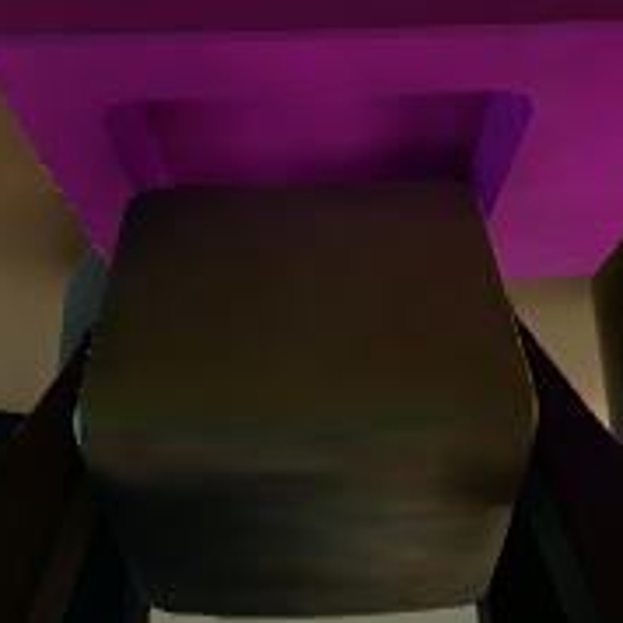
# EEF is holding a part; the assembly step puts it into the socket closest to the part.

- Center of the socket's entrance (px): (319,193)
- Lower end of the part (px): (305,299)
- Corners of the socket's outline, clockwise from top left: (91,100), (542,88), (475,250), (166,258)
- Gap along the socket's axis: 10.5 mm
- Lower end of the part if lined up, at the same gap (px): (321,275)
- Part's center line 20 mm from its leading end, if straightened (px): (308,457)
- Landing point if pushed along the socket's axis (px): (303,222)
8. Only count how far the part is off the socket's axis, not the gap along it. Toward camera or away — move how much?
9.1 mm toward the camera.
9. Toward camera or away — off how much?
9.1 mm away from the camera.
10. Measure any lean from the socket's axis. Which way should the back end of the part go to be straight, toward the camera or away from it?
Away from the camera, by 27°.
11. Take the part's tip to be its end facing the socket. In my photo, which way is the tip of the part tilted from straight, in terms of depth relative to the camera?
Away from the camera
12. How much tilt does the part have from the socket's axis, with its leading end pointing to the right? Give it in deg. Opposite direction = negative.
0
